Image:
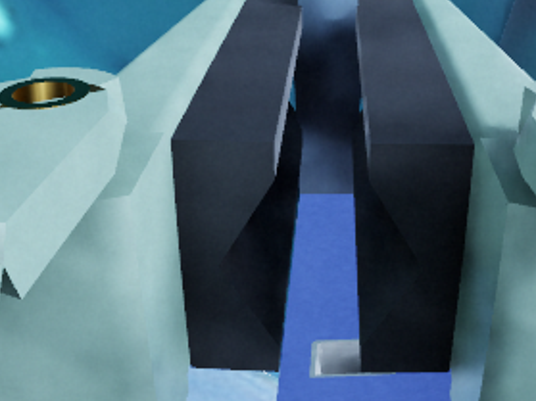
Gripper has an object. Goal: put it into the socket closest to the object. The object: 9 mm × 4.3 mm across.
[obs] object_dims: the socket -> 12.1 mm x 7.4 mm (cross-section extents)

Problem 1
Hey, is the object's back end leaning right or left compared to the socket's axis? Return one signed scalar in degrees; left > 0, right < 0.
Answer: -5
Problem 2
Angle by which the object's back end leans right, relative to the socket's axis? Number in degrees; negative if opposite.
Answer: +5
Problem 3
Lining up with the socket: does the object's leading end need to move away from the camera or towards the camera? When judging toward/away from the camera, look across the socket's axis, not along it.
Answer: towards
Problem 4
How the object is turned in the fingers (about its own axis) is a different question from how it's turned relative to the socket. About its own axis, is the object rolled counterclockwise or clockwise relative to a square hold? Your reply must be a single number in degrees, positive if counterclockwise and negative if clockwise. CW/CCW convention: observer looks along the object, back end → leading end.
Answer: +1
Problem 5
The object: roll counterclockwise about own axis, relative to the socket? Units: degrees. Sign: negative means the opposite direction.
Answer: +2
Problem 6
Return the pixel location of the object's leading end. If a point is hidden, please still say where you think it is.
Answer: [327, 186]
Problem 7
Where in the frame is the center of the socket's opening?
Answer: [352, 357]
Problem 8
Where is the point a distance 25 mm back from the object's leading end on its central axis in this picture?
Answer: [327, 33]
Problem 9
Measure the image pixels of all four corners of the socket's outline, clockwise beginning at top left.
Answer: [317, 342], [389, 339], [390, 371], [315, 374]
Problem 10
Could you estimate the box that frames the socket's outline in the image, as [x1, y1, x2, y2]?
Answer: [315, 339, 390, 374]
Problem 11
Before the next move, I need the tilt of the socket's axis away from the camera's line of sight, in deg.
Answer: 43 deg
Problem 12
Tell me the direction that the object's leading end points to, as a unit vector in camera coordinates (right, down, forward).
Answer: [-0.01, 0.88, 0.47]
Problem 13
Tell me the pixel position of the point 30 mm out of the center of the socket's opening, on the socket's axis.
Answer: [338, 212]
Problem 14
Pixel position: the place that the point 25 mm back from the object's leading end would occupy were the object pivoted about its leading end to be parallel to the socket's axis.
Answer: [311, 30]
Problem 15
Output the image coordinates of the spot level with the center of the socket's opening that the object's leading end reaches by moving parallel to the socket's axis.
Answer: [342, 328]
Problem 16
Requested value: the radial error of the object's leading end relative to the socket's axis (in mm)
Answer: 7.1 mm
